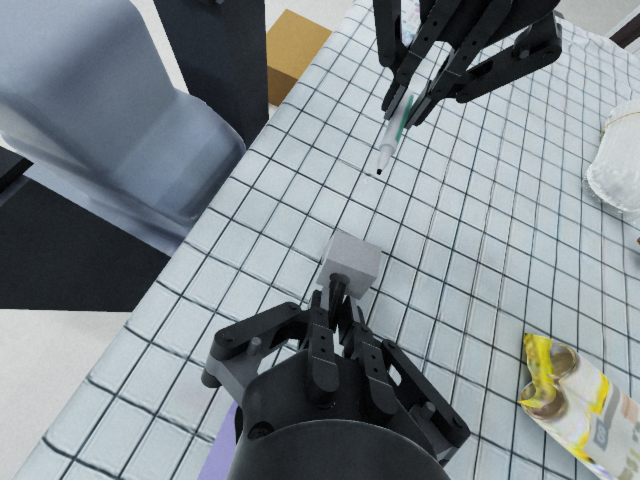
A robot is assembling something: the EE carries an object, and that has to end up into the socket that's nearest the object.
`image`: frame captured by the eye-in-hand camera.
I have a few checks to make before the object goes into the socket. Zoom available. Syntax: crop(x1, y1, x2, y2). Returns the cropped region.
crop(290, 240, 390, 340)
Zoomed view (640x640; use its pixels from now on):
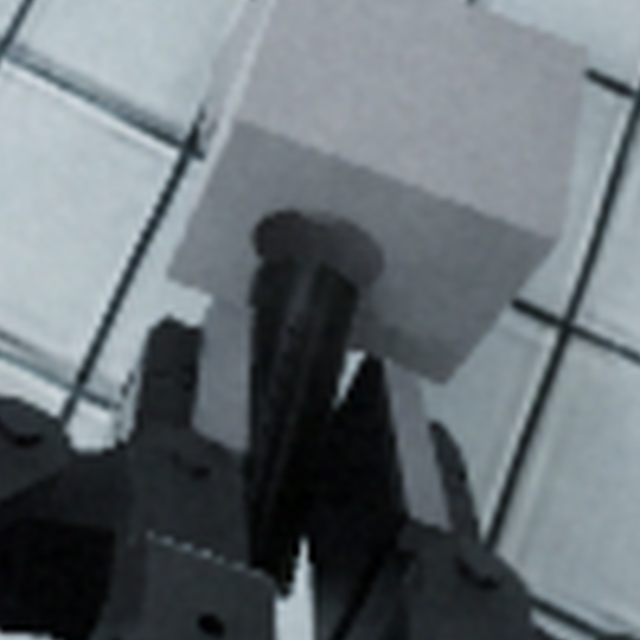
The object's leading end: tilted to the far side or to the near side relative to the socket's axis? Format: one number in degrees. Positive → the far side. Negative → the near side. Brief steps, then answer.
If it were straight, the object would be seen about 56° from end-on
It's seen about 62° from end-on
Its rear end leans 62 - 56 = 6° to the far side, so its leading end points to the near side
=> -6
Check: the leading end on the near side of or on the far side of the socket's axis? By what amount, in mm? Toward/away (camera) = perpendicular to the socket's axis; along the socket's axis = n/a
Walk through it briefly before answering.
Leading end at (306, 287), socket at (317, 251)
Gap along the axis ≈ 1.9 mm
Pushed straight in, it lands at (309, 276)
Its miss has a component of 25.9 px to the far side
Scale that way ≈ 4.09 px/mm
Offset = 25.9 / 4.09 = 6.3 mm
=> Far side, 6.3 mm
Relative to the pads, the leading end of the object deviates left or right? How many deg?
0°
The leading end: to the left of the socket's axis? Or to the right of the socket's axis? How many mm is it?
Left, 0.2 mm
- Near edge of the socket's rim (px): (328, 212)
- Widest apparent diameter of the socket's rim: 136 px
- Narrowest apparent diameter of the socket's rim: 78 px
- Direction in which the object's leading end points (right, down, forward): [0.27, -0.76, 0.60]
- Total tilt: 6°
